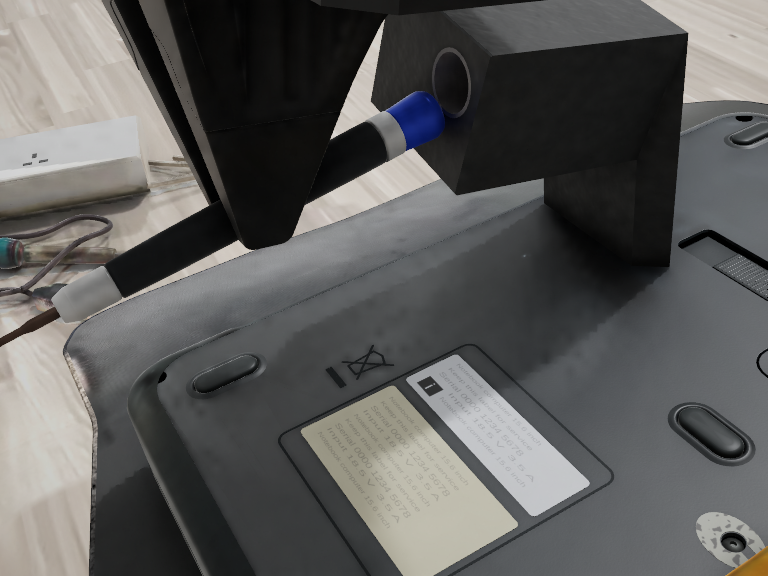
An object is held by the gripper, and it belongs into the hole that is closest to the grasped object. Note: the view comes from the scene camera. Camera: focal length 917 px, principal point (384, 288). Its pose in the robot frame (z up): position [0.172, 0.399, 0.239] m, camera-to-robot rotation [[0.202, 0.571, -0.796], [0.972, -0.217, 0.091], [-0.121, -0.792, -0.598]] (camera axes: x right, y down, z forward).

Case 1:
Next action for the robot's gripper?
Swing the object's back end 18° toward the top of the picture and 6° nearer to the camera, pivoting on its leading end. Shift the object 5.7 mm toward the top of the picture and 4.6 mm nearer to the camera. Then slide it straight in.

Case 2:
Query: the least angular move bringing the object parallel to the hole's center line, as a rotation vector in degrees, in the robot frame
[-18, -6, -1]

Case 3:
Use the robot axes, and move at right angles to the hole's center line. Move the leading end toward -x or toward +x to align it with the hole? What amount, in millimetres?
+x, 1.5 mm

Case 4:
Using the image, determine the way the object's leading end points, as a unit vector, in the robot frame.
[-0.33, 0.93, 0.12]

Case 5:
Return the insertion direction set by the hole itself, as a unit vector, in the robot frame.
[-0.31, 0.93, -0.21]
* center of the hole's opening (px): (450, 83)
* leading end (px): (433, 110)
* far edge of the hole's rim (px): (434, 85)
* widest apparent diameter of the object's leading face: 48 px
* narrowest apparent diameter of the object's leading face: 20 px
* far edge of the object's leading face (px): (423, 111)
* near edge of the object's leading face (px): (444, 110)
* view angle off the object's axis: 66°
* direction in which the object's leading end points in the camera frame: [0.83, -0.49, 0.28]
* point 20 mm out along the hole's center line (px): (375, 92)
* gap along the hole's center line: 2.7 mm
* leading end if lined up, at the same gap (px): (441, 84)
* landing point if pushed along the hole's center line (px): (443, 109)
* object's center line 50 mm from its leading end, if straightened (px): (233, 139)
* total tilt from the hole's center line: 19°
